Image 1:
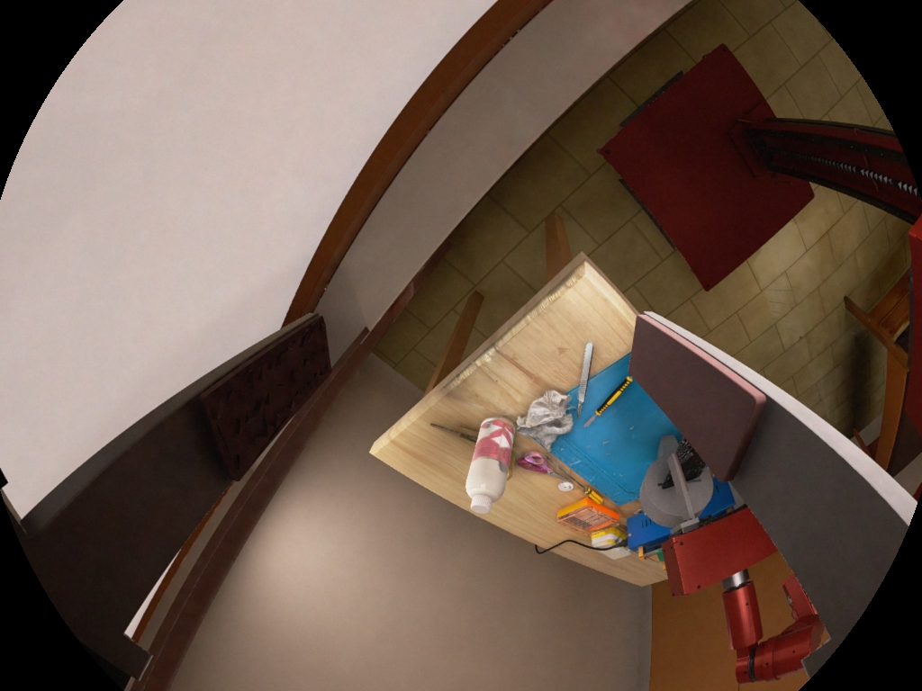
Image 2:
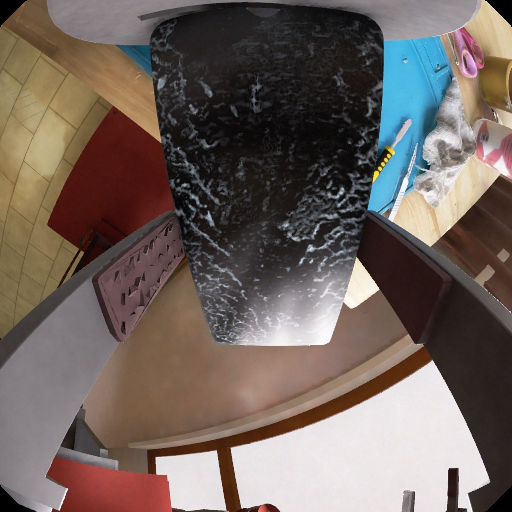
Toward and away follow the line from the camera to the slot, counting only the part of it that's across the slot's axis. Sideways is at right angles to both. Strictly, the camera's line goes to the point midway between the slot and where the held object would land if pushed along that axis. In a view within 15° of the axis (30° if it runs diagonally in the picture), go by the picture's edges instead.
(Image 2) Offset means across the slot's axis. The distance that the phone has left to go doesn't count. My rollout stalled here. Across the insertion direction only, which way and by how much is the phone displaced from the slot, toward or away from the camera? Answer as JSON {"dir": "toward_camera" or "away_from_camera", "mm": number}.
{"dir": "toward_camera", "mm": 2.0}

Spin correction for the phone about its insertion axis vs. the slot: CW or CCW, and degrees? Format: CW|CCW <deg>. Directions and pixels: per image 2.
CW 13
